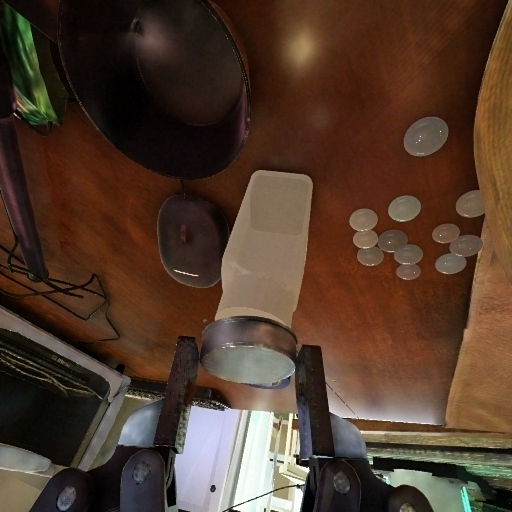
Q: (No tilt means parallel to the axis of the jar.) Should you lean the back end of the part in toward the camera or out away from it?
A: away
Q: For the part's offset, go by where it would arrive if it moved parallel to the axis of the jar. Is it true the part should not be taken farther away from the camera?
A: No
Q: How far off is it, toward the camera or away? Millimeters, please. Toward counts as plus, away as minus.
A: +4.7 mm
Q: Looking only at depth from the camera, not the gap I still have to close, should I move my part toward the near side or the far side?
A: Toward the far side.
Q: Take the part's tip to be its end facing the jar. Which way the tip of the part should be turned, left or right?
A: It should be turned to the right.
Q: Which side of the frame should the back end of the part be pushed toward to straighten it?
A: Left
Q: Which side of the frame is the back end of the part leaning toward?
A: Right
